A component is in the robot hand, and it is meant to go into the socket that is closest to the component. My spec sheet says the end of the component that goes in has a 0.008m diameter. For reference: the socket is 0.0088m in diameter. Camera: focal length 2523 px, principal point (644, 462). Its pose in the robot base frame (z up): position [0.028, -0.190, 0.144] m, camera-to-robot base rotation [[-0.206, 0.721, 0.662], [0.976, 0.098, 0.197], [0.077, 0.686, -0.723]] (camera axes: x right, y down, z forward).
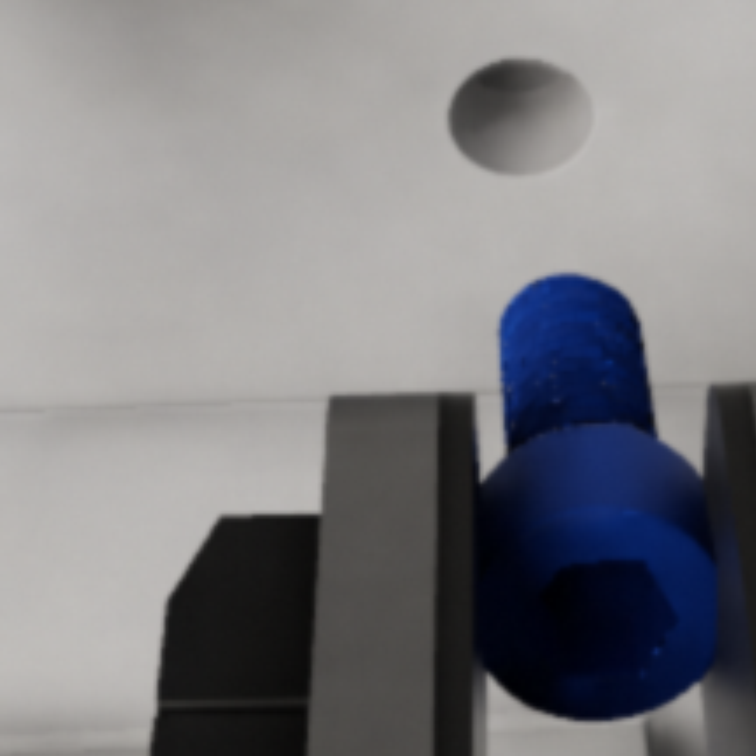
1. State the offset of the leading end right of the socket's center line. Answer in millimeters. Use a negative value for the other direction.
2
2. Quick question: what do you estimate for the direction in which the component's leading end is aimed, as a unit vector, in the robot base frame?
[0.20, 0.04, -0.98]
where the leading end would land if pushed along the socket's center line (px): (551, 118)
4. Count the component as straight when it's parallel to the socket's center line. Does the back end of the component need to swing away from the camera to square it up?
Yes
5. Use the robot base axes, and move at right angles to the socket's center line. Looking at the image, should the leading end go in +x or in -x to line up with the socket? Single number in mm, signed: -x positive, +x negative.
0
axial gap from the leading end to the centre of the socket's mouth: 21 mm
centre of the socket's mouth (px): (521, 119)
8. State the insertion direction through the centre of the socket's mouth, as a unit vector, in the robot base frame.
[0.00, 0.00, -1.00]
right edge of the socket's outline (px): (593, 114)
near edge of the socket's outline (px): (516, 60)
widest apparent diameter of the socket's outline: 143 px
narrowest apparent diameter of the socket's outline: 116 px
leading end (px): (569, 332)
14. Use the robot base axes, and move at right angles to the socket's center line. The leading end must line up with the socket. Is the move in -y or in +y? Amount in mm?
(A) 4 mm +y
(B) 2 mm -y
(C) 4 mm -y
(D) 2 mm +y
B
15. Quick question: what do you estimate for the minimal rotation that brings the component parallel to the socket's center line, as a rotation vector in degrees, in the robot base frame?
[-2, 11, 0]
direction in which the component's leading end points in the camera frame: [-0.08, -0.53, 0.85]
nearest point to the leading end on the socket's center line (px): (537, 333)
